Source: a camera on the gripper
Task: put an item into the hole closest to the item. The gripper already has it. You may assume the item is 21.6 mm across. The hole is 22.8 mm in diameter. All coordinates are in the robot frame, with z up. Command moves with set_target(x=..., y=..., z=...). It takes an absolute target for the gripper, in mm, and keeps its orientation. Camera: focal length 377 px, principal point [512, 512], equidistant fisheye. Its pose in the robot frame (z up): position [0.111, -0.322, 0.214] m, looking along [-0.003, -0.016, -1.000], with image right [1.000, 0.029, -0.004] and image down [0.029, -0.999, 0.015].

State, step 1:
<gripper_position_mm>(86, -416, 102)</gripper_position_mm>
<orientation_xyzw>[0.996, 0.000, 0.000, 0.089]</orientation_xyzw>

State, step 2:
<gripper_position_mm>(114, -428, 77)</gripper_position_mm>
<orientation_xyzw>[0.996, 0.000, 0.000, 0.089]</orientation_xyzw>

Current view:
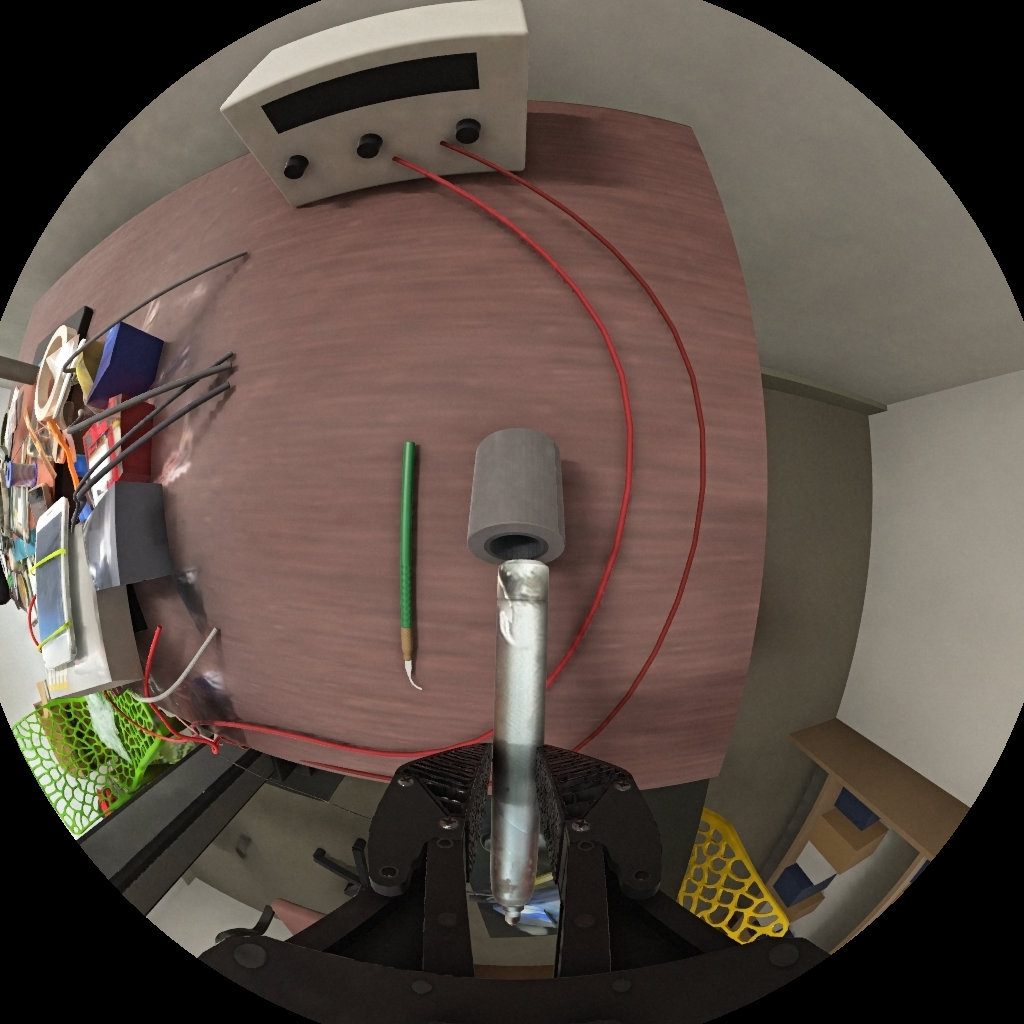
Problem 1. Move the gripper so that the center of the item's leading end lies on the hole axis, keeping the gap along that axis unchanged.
set_target(x=111, y=-425, z=81)
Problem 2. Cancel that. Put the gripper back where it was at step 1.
set_target(x=86, y=-416, z=102)
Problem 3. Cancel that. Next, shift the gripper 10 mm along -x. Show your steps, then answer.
Now at (114, -428, 77)
Move by (-10, 0, 0)
x: 114 - 10 = 104
y: -428 + 0 = -428
z: 77 + 0 = 77
Final answer: set_target(x=104, y=-428, z=77)
